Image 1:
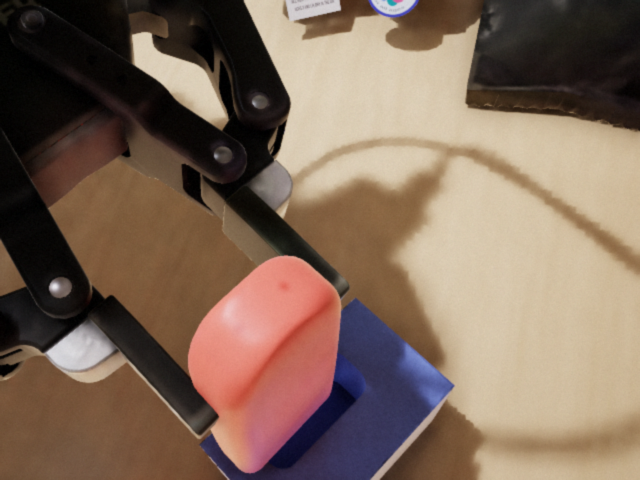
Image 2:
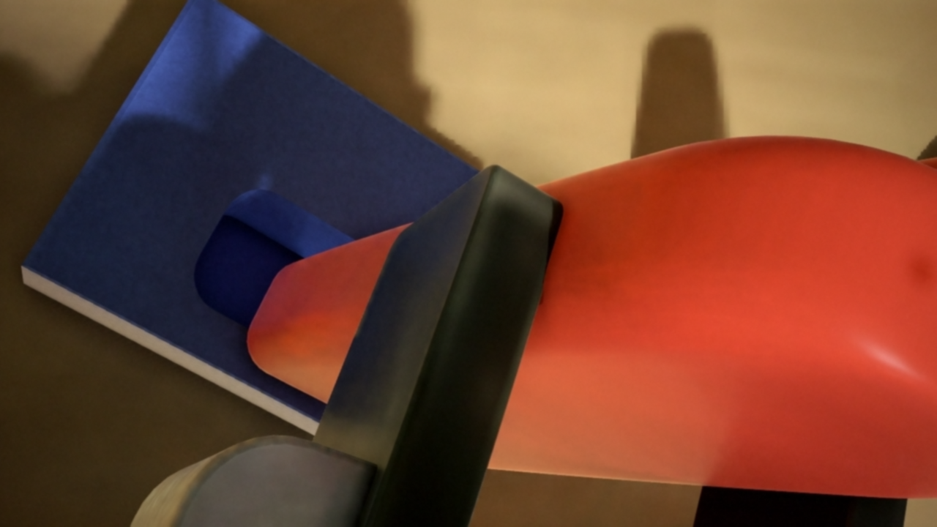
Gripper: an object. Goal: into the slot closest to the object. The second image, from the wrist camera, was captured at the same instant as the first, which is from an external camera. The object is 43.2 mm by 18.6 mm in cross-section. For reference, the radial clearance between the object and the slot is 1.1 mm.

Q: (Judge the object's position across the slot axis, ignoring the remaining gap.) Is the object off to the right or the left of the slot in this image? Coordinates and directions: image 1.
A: The left

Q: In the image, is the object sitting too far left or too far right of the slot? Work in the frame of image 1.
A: Left

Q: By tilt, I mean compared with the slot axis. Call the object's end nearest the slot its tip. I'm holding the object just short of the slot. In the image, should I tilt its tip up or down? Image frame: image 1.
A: Down

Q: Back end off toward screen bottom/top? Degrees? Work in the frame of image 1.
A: Toward screen bottom, 4°

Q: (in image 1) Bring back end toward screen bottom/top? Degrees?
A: Toward screen top, 4°

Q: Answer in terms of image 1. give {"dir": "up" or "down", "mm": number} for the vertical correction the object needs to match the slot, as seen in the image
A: {"dir": "up", "mm": 3.0}

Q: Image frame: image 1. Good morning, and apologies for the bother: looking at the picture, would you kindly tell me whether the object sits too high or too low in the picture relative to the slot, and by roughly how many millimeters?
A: Too low, by 3.0 mm

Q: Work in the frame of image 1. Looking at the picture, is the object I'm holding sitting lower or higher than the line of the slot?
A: lower

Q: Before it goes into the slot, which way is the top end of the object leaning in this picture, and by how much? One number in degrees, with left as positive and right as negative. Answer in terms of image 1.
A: -2°
